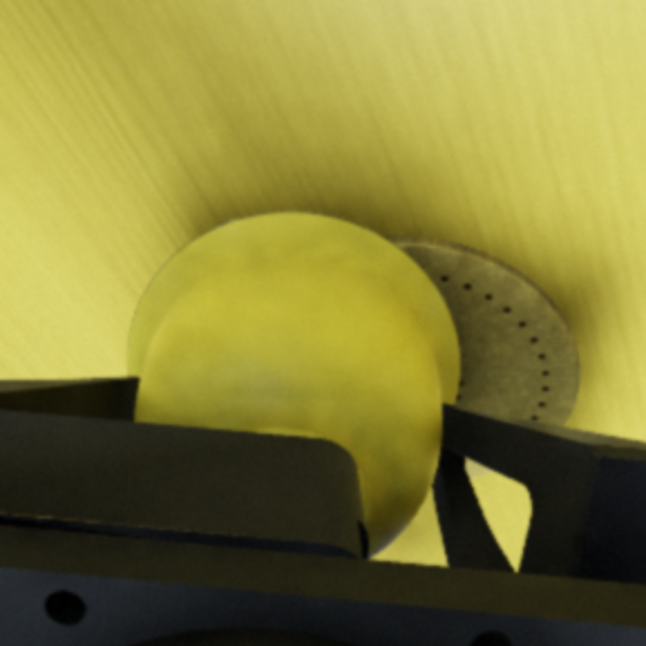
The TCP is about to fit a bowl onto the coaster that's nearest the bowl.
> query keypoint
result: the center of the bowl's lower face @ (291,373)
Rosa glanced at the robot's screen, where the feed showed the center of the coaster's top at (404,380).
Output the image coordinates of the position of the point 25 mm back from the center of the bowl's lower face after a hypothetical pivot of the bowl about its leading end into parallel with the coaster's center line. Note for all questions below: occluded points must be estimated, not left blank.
(265,443)
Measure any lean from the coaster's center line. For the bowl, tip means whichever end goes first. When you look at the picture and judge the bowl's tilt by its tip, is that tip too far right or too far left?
The tip is too far left.
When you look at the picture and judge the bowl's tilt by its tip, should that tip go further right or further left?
The tip should go further right.
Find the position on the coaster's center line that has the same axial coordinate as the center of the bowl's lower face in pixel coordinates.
(397,425)
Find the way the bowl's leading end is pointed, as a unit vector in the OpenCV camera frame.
[0.05, -0.37, 0.93]
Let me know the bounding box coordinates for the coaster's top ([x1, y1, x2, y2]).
[252, 245, 580, 481]
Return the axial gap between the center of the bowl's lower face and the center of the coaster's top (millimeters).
18.0 mm
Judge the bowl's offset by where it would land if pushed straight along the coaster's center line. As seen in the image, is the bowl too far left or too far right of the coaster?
Too far left
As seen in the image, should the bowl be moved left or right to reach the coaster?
Right
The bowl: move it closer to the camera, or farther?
Farther
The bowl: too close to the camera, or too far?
Too close
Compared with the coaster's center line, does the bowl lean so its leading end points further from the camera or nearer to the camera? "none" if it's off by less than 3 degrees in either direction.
Further
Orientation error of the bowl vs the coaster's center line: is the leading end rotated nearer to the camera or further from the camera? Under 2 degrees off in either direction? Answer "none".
Further
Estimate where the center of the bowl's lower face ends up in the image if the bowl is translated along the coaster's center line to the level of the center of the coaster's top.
(305,332)
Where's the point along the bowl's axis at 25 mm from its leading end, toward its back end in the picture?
(288,422)
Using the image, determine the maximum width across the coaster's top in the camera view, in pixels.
331 px
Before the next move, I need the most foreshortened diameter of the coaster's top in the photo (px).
234 px
